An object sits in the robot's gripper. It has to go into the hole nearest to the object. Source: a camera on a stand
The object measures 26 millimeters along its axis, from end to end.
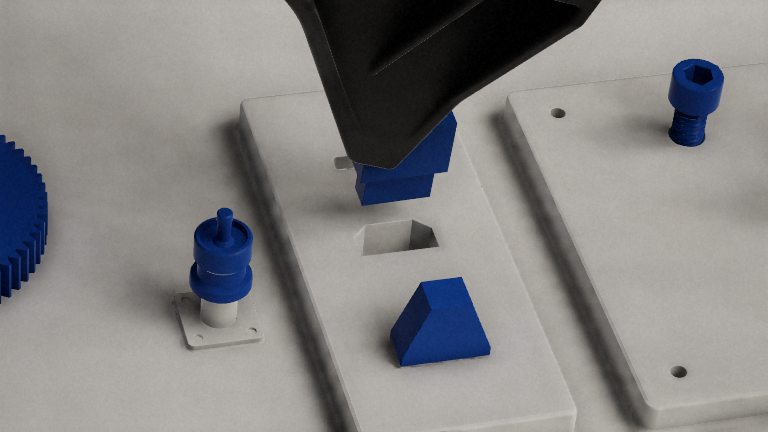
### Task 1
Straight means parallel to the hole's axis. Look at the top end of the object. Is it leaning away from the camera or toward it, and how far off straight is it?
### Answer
Toward the camera, 5 degrees

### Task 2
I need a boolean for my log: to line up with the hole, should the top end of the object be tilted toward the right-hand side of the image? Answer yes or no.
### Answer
no

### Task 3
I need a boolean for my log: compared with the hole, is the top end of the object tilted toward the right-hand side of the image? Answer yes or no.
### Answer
yes

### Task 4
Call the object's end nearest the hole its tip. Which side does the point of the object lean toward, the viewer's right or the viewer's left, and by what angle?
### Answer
The viewer's left, 3°

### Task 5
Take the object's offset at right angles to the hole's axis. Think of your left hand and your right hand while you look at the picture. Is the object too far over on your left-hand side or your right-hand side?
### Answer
It's too far over on the left-hand side.

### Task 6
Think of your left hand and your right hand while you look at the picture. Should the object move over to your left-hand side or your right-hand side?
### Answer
It should move over to the right-hand side.

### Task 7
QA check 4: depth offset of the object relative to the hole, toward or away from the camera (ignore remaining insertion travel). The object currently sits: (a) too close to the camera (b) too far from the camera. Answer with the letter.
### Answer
b

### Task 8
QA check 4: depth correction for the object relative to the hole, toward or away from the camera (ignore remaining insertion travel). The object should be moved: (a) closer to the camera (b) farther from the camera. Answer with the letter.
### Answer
a

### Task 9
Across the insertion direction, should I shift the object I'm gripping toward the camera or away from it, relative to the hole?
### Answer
I should shift it toward the camera.
